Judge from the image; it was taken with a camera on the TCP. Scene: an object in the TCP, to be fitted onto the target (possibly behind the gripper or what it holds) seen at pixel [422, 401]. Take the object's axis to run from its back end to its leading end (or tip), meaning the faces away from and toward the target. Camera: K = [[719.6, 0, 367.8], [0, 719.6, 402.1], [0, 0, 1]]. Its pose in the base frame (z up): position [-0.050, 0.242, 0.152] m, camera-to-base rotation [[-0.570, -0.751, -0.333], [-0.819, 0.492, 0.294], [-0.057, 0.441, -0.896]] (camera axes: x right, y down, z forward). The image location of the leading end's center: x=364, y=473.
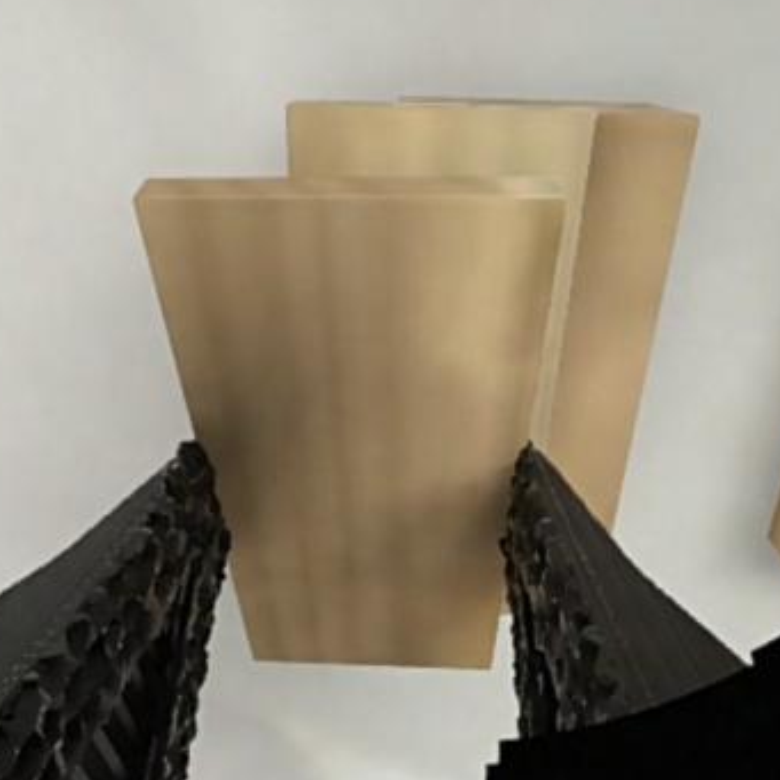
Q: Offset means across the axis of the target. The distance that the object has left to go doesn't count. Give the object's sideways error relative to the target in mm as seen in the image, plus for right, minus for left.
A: -9.3 mm
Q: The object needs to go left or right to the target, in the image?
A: Right
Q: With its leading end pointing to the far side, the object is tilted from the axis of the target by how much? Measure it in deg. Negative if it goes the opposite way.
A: -15
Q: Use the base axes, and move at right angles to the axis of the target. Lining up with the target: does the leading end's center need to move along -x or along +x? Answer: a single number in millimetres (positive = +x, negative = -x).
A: -2.7
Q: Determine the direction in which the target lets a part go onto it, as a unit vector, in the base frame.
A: [0.00, 0.00, -1.00]
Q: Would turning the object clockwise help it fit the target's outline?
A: Yes.
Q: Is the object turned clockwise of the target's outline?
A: No.
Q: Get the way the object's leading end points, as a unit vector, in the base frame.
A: [0.21, -0.15, -0.97]
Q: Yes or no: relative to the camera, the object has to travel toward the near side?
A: Yes
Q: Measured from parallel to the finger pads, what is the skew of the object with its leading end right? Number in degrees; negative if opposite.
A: 0
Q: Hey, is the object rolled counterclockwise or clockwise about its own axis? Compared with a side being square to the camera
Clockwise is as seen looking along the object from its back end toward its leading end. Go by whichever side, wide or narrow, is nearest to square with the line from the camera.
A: counterclockwise
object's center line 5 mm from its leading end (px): x=362, y=497
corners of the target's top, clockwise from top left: x=283, y=101, x=600, y=109, x=522, y=618, x=298, y=605
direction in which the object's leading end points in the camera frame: [0.06, -0.66, 0.75]
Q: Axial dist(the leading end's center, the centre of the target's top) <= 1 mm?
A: no
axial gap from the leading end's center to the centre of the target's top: 20.0 mm
